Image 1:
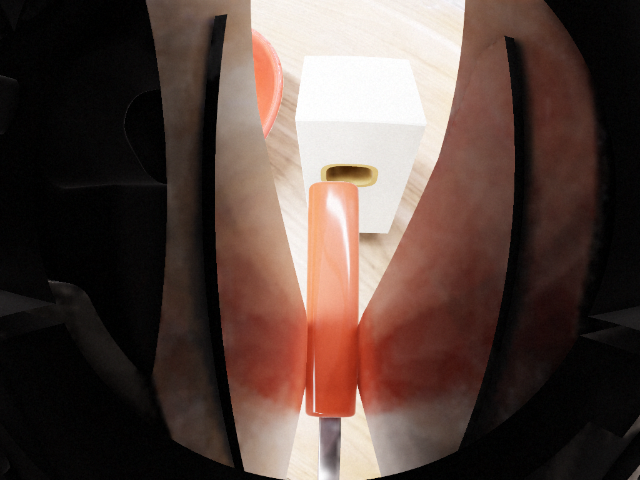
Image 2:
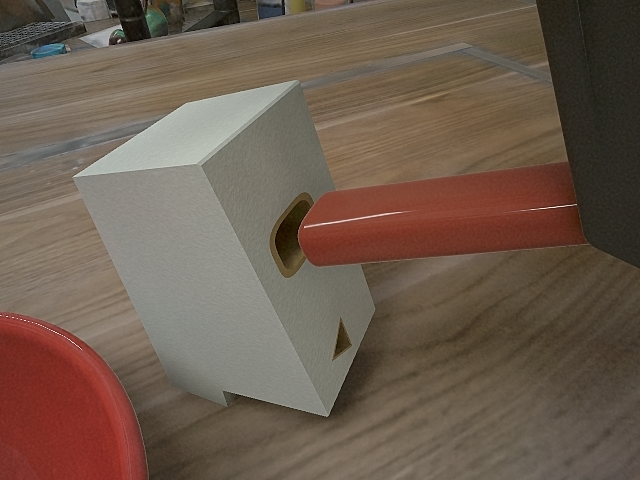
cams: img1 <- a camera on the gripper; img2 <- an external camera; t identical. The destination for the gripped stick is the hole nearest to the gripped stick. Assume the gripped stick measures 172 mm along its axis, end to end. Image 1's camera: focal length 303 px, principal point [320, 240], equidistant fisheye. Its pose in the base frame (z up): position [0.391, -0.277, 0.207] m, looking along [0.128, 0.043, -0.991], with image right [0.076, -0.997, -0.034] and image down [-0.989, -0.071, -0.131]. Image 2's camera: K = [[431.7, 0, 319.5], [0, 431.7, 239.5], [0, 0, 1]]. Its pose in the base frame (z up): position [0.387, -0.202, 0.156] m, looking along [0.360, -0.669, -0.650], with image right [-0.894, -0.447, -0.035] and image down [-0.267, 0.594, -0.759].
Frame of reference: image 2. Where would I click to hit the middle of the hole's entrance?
[297, 233]

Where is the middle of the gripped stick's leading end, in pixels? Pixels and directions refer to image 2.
[312, 229]

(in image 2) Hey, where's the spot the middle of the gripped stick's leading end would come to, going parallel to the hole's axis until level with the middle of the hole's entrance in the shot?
[277, 229]

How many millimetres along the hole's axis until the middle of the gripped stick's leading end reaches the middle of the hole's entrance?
10.9 mm

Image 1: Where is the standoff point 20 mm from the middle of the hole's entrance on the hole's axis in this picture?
[349, 214]

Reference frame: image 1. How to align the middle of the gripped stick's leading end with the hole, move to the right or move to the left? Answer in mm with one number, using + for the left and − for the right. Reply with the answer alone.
-6.7

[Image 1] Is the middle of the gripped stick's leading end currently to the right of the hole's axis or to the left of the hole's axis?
left

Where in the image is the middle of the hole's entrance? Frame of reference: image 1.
[349, 176]

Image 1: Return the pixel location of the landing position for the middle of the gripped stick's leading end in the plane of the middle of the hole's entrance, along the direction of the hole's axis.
[334, 166]

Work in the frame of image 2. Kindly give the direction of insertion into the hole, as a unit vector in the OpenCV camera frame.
[-0.86, -0.01, 0.51]

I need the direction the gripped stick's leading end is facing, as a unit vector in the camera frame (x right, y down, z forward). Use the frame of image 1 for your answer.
[0.03, -0.87, 0.49]

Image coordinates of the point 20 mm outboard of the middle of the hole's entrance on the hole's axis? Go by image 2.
[361, 234]

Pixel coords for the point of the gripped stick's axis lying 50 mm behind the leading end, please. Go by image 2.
[532, 208]

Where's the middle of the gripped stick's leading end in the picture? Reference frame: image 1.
[333, 187]

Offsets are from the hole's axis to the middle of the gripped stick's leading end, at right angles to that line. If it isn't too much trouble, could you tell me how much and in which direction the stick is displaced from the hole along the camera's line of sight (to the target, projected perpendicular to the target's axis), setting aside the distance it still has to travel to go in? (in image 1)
6.7 mm toward the camera

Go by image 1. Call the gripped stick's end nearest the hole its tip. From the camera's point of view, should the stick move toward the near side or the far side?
Toward the far side.

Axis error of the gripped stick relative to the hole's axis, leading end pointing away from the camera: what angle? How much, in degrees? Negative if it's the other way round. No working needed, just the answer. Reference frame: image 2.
2

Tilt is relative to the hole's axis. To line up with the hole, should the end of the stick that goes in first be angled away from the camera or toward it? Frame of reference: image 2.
toward

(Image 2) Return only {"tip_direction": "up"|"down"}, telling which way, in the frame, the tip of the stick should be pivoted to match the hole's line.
{"tip_direction": "up"}

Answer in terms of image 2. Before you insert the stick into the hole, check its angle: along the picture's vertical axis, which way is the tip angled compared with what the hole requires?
Down
